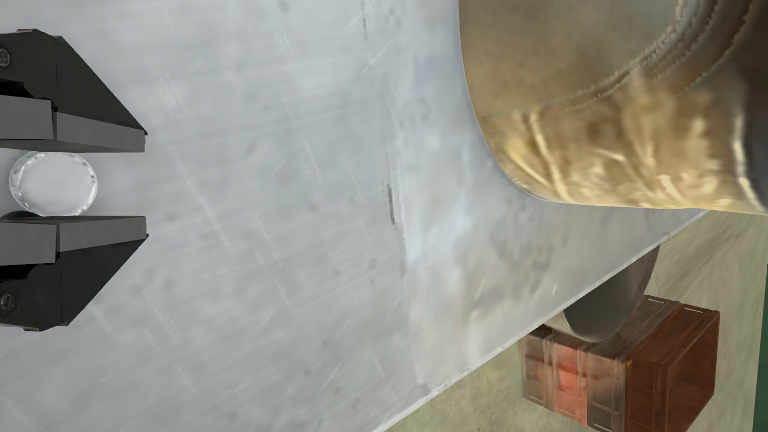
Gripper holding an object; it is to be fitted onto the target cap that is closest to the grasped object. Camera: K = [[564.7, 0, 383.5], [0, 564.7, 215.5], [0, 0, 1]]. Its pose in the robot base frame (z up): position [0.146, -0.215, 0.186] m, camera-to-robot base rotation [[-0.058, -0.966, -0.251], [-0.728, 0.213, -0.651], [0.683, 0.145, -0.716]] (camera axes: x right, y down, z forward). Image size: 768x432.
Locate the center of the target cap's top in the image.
(50, 182)
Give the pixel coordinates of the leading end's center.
(59, 184)
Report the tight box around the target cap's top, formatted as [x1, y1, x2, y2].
[10, 149, 86, 216]
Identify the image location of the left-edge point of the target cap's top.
(10, 186)
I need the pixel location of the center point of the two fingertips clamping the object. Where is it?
(97, 184)
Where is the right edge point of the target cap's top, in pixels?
(87, 179)
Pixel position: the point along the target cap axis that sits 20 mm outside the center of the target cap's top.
(70, 190)
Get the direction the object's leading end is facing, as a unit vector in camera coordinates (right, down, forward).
[-0.43, -0.08, 0.90]
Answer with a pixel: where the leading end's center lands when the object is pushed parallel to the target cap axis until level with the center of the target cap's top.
(53, 182)
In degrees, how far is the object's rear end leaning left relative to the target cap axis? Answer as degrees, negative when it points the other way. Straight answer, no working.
+17.2
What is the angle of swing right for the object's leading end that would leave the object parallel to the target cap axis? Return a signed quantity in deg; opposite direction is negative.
-17.2
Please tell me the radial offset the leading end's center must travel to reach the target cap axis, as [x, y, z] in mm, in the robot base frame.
[0.0, 0.9, 0.0]
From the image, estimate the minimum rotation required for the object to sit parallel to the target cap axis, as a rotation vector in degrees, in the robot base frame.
[17, -7, 0]
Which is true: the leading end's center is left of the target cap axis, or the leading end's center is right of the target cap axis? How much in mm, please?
right, 1 mm
